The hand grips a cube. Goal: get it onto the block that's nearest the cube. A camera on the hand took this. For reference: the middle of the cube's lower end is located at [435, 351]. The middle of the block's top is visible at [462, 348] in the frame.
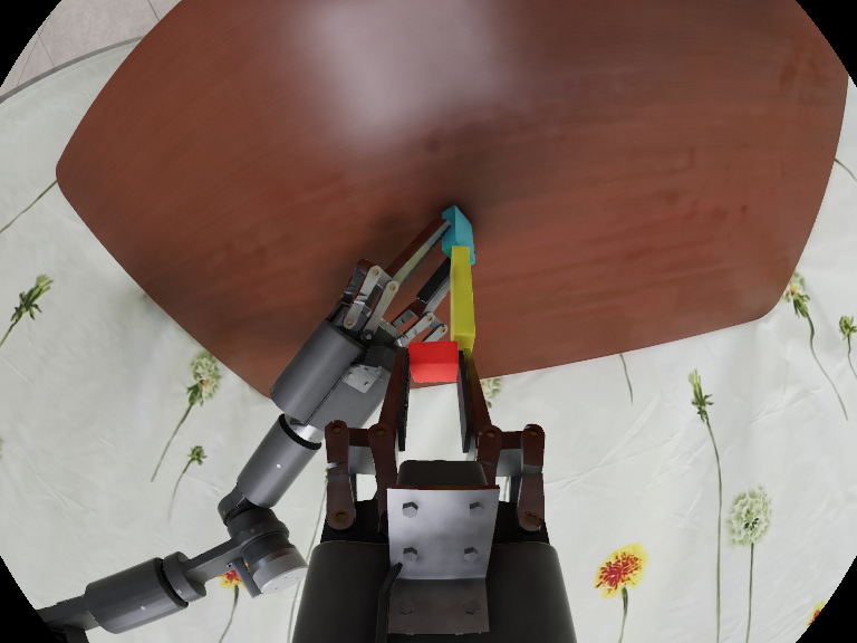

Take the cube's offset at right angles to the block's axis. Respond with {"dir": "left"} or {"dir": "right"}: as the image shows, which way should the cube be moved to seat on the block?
{"dir": "right"}
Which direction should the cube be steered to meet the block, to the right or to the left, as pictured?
It should be steered to the right.
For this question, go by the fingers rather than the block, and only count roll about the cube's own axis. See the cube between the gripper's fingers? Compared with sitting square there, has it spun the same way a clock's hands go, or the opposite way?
It has spun the opposite way to a clock's hands, by 7.3°.
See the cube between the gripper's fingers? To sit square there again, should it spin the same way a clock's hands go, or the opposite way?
It should spin the same way as a clock's hands, by 7.3°.
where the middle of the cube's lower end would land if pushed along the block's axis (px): [435, 347]
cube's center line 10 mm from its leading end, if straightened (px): [434, 365]
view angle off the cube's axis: 64.3 deg
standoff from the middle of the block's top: 3.0 mm
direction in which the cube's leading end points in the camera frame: [0.02, -0.86, 0.51]
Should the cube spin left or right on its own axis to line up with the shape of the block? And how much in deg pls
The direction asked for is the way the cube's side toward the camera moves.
7.1 deg right
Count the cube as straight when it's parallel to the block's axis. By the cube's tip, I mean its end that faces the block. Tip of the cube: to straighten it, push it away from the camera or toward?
Away
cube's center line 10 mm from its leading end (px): [435, 366]
